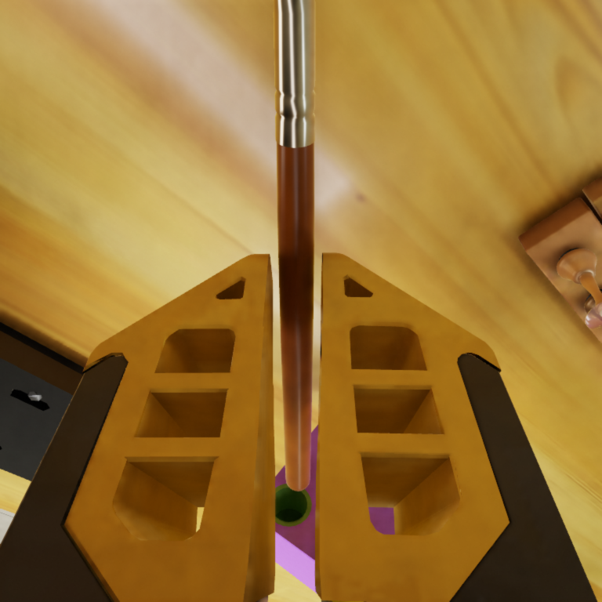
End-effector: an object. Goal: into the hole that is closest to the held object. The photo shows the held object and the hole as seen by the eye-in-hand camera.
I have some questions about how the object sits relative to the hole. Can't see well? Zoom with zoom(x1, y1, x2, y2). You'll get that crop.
zoom(250, 410, 370, 530)
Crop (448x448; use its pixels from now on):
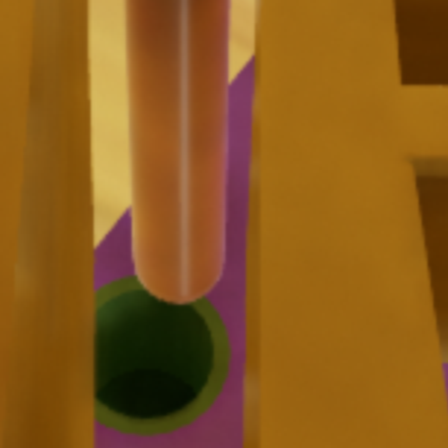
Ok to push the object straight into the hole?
No. Move the object 3 mm left and 2 mm farther from the camera. Then push it straight in.
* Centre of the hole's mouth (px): (146, 352)
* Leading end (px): (179, 272)
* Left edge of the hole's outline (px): (78, 351)
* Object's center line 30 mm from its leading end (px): (177, 52)
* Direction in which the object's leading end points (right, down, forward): [0.00, 0.75, 0.67]
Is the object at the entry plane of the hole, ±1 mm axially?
No
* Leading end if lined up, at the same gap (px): (146, 253)
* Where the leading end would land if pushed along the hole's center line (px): (176, 370)
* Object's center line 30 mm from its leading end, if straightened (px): (184, 46)
